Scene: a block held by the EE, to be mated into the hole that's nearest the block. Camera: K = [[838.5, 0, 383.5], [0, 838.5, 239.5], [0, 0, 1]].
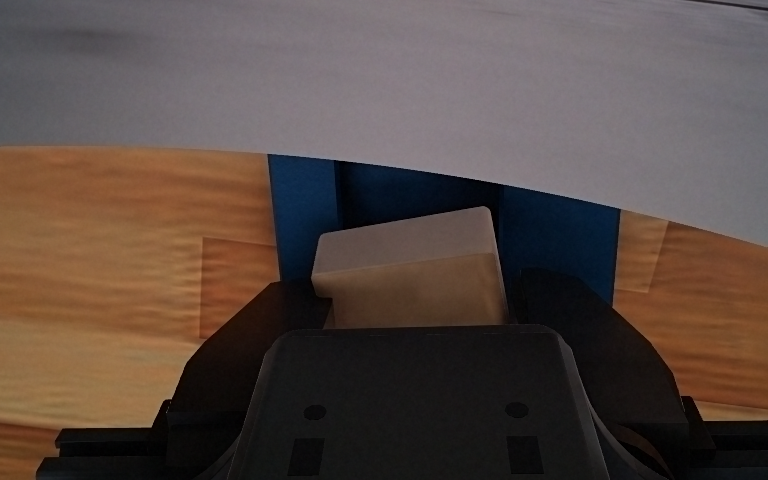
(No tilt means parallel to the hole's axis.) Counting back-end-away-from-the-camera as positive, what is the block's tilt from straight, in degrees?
6.9 degrees
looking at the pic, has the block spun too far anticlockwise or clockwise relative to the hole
anticlockwise
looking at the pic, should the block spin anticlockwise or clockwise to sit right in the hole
clockwise
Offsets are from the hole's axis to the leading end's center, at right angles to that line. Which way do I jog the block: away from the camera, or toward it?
toward
